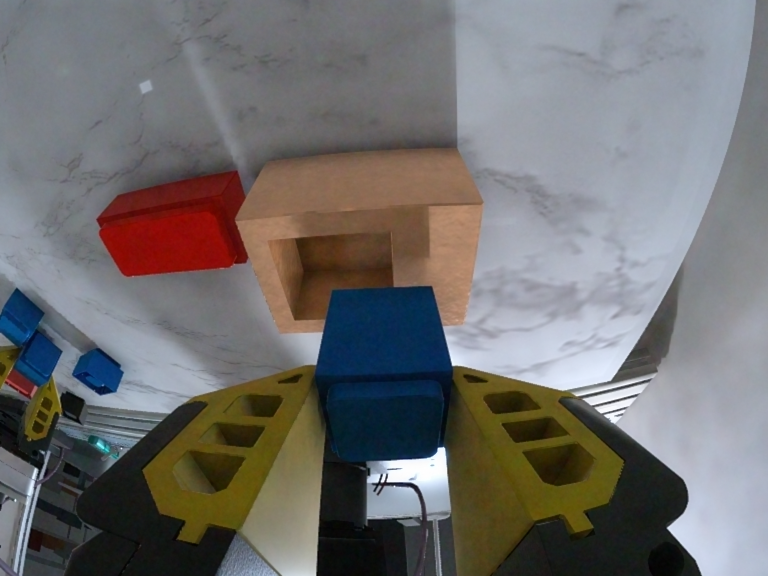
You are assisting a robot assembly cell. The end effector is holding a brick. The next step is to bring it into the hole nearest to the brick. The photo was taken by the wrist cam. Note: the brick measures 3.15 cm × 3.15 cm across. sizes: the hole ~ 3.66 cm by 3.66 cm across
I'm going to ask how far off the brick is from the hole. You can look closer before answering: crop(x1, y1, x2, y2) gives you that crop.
crop(190, 200, 520, 530)
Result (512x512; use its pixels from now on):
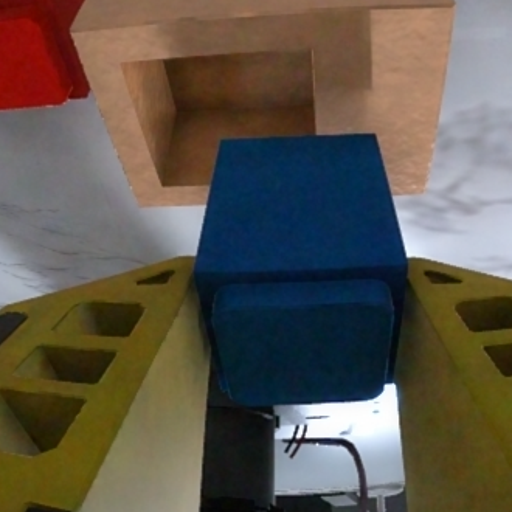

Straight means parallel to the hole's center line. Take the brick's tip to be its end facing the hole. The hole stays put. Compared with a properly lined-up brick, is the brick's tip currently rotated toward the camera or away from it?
The tip is rotated 15° away from the camera.

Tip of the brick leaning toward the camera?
No

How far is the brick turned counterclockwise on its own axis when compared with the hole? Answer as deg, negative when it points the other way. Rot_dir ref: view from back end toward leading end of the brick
-1

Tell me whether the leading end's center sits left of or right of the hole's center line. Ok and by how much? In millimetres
right, 15.9 mm

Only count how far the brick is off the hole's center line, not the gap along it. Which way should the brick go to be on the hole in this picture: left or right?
left

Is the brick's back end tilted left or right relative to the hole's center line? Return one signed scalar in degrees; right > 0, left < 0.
-1

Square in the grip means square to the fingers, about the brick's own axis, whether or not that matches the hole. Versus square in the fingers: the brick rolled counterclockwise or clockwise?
counterclockwise

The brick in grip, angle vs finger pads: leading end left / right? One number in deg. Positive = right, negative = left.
0

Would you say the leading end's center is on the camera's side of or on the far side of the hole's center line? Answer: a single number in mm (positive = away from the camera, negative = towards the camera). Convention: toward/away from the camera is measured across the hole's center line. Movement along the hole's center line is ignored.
14.1

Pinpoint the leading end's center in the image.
(300, 198)

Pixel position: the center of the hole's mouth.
(227, 126)

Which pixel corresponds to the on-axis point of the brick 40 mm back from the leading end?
(304, 346)

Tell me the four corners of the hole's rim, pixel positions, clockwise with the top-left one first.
(119, 62), (313, 48), (319, 180), (161, 187)

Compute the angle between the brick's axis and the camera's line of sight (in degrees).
37°

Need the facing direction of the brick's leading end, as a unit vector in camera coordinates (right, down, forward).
[-0.01, -0.50, 0.86]

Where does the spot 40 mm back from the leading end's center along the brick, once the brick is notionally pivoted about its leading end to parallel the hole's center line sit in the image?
(306, 375)

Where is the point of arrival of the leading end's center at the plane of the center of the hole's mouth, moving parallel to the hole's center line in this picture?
(300, 173)
